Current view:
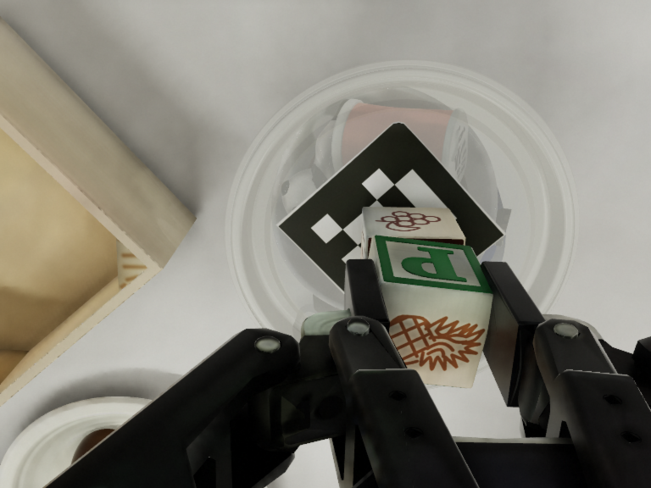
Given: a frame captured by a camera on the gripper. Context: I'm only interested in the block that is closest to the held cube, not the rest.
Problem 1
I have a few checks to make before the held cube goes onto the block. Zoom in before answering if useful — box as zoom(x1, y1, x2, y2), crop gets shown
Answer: zoom(340, 180, 530, 370)
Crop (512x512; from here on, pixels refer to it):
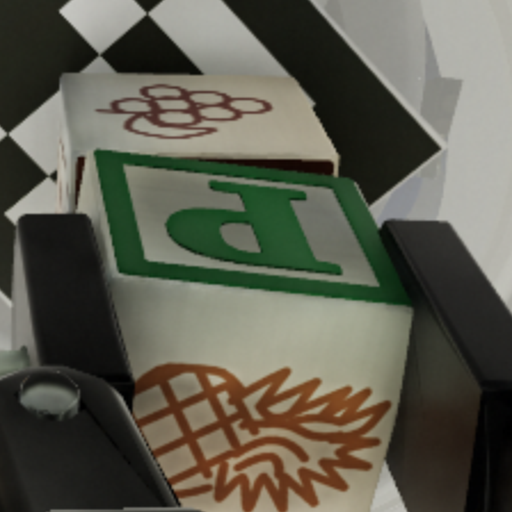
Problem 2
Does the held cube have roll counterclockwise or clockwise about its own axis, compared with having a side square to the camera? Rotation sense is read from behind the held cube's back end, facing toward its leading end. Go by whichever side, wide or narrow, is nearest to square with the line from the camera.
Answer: clockwise
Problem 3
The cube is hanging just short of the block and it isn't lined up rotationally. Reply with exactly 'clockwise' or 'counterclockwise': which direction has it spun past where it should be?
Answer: clockwise
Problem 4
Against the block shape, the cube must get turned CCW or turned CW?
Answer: CCW
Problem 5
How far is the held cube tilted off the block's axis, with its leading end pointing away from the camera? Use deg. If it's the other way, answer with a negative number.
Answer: -4
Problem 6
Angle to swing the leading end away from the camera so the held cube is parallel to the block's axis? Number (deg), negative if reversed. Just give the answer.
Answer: 4
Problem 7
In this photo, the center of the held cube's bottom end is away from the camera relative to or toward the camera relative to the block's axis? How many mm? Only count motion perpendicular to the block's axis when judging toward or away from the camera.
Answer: toward, 0.6 mm
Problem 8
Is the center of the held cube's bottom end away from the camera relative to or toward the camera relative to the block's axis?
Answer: toward
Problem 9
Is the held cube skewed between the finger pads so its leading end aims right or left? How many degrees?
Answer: 0 degrees
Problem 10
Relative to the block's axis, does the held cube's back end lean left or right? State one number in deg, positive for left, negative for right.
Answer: 0
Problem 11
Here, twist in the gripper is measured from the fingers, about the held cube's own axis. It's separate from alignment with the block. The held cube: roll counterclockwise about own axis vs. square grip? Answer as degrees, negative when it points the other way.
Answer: -6
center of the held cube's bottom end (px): [197, 280]
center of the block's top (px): [197, 276]
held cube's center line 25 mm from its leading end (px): [232, 401]
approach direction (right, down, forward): [0.02, -0.36, 0.93]
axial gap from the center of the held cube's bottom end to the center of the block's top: 2.3 mm
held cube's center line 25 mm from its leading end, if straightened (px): [226, 387]
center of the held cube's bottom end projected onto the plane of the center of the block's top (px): [194, 271]
